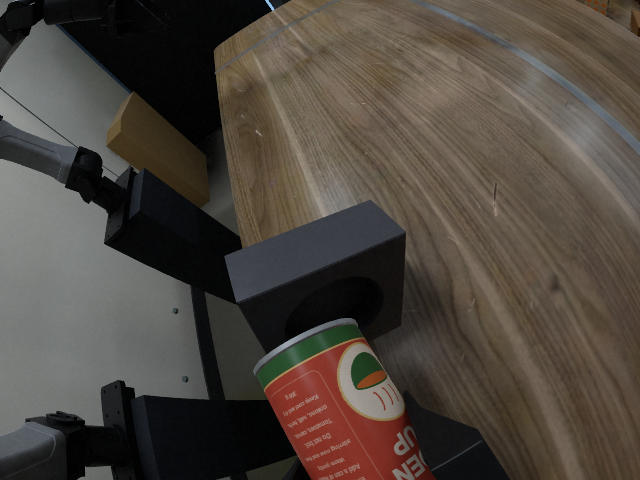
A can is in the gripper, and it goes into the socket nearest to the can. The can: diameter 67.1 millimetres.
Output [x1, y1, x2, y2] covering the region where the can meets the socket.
[130, 170, 410, 450]
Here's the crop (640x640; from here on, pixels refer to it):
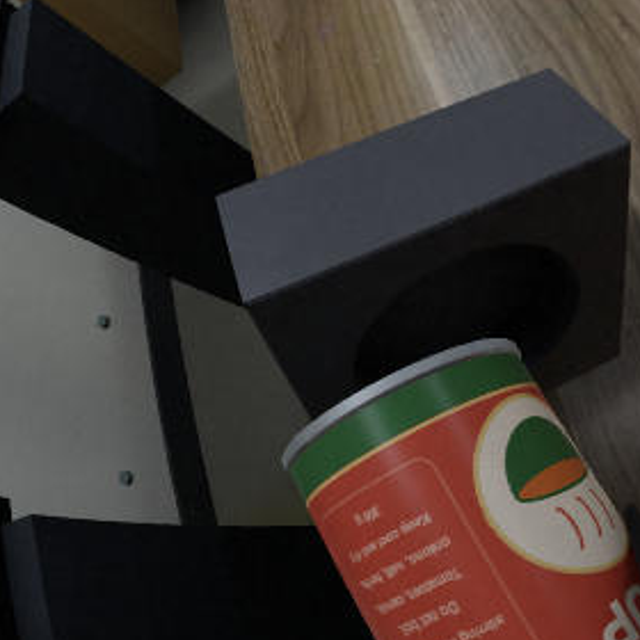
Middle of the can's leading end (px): [402, 409]
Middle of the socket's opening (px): [472, 340]
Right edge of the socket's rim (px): [579, 281]
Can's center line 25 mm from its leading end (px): [448, 493]
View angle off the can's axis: 76.1°
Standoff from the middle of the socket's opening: 12.4 mm
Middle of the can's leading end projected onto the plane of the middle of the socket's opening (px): [385, 374]
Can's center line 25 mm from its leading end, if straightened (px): [440, 488]
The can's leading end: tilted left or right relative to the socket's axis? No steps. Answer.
Left
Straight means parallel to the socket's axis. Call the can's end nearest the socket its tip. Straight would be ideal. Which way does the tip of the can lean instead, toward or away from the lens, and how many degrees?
Toward the lens, 18.1°
